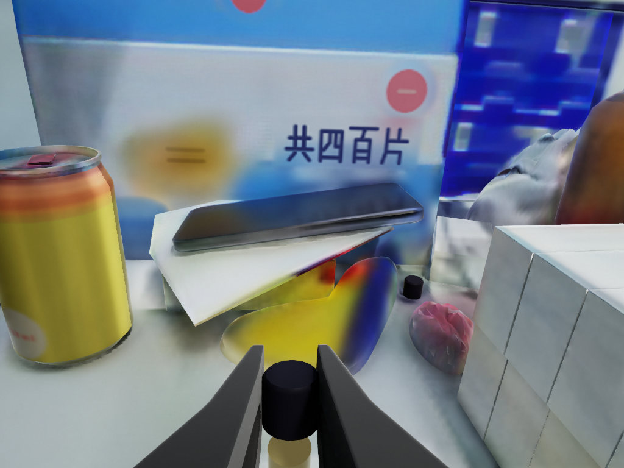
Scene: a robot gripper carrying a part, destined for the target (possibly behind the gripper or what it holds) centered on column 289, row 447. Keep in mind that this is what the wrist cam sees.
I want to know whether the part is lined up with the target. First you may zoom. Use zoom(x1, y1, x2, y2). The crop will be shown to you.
zoom(230, 308, 390, 468)
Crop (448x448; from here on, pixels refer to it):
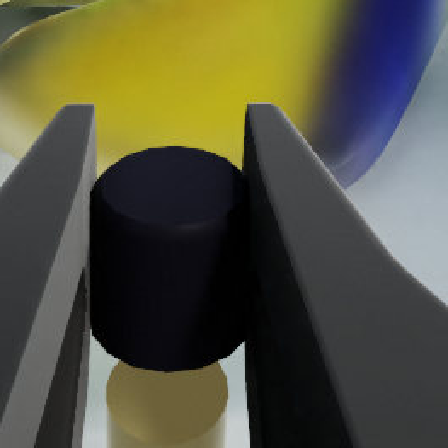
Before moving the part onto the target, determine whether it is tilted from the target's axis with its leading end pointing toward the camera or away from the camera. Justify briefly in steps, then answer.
If it were straight, the part would be seen about 43° from end-on
It's seen about 53° from end-on
Its top leans 53 - 43 = 10° away from the camera, so its leading end points toward the camera
Answer: Toward
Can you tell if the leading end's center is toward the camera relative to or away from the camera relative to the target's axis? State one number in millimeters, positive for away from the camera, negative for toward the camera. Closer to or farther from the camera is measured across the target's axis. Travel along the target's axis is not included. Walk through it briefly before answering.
Leading end at (171, 319), target at (167, 389)
Gap along the axis ≈ 7.0 mm
Pushed straight on, it lands at (169, 374)
Its miss has a component of 15.1 px away from the camera
Scale that way ≈ 9.05 px/mm
Offset = 15.1 / 9.05 = 1.7 mm
Answer: +1.7
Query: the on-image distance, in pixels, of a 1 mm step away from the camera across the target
9.2
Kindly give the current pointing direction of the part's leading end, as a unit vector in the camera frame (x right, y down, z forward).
[-0.03, 0.98, 0.22]
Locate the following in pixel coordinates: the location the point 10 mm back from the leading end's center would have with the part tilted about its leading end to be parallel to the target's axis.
(173, 236)
